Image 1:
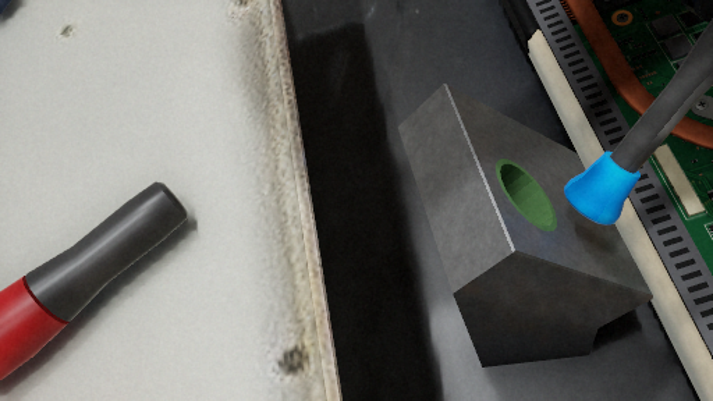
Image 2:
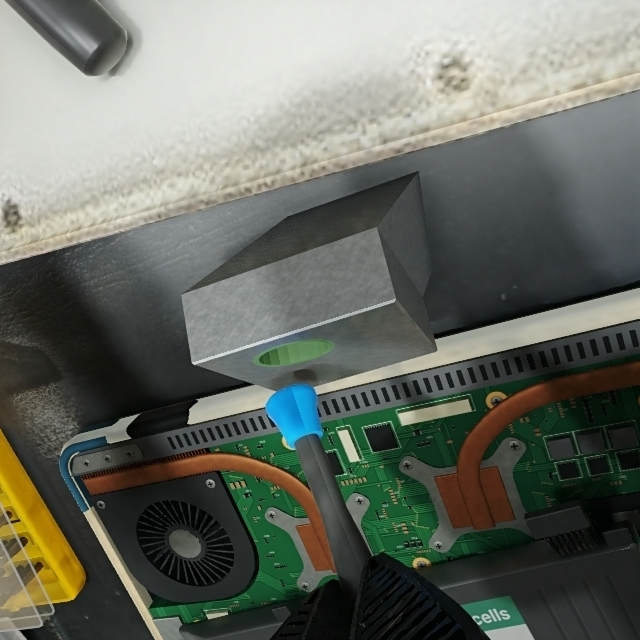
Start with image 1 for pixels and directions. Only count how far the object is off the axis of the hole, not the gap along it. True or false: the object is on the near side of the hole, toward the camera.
False
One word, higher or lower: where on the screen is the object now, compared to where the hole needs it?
lower
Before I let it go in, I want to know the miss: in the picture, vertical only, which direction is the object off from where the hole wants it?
Down
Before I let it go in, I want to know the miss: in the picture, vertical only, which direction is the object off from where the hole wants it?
Down
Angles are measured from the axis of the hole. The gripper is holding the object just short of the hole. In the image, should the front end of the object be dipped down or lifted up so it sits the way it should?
up
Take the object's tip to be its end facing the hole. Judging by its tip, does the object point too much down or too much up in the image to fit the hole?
down
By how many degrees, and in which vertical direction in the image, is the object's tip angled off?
15.4° down
